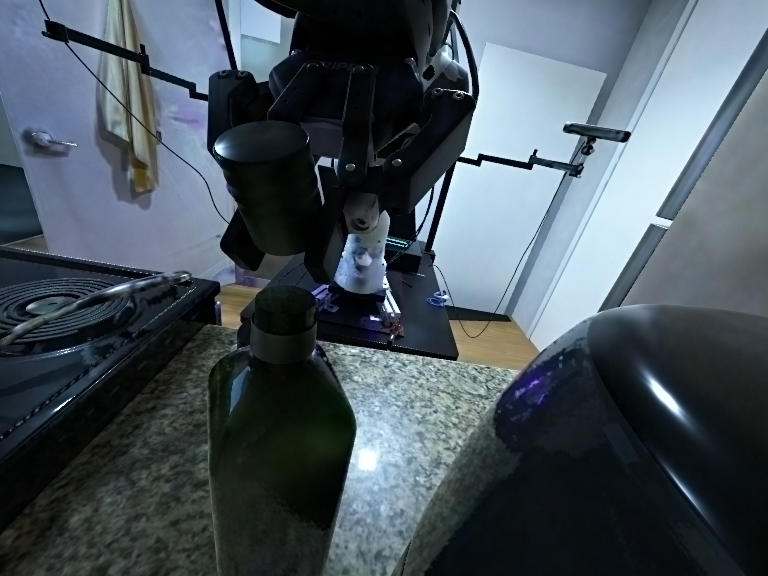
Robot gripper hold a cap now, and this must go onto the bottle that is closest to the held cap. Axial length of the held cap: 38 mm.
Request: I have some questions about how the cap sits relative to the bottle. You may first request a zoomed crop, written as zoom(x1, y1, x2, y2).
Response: zoom(130, 60, 430, 360)
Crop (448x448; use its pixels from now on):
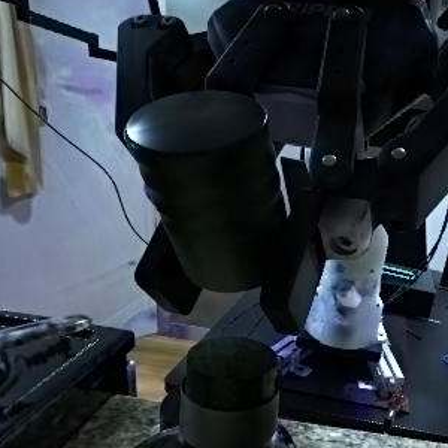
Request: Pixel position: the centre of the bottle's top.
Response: [233, 356]
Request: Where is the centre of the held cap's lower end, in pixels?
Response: [238, 254]
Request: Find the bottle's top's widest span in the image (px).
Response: 91
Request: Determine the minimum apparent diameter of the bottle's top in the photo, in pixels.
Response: 43
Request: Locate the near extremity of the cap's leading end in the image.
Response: [243, 291]
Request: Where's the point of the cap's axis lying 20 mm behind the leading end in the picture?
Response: [219, 191]
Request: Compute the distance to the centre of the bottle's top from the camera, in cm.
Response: 14.6 cm
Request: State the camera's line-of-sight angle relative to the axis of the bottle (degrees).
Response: 60
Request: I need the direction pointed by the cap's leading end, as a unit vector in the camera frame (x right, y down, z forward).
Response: [-0.01, 0.63, 0.78]
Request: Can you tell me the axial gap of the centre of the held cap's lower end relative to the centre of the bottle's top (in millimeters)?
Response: 33.2
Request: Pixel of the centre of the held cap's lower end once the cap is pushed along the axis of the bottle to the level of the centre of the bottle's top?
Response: [232, 356]
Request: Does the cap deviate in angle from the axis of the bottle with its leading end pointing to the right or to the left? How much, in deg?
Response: 16° right
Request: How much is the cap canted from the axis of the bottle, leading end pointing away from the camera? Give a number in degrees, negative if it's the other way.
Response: +23
